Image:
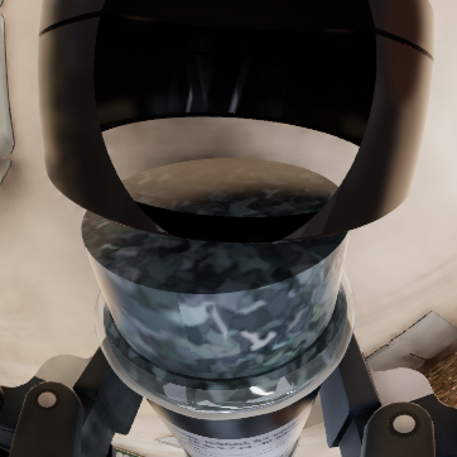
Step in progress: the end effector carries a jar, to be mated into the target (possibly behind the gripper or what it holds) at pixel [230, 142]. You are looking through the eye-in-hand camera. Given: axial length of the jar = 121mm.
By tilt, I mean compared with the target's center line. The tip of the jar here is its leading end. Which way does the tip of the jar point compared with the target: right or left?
Left
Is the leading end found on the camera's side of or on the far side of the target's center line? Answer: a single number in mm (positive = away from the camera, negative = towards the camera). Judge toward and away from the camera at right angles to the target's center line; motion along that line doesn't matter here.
+0.3
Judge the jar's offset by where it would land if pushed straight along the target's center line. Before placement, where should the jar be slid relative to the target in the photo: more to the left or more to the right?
It should be slid more to the right.
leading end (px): (214, 198)
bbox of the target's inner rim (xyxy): [75, 116, 381, 214]
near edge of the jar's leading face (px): (207, 294)
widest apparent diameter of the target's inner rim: 306 px
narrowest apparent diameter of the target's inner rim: 96 px
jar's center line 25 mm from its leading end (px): (224, 308)
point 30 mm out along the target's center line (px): (222, 295)
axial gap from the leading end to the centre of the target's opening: 9.1 mm
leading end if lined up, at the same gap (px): (227, 199)
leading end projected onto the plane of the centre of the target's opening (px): (217, 141)
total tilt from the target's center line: 6°
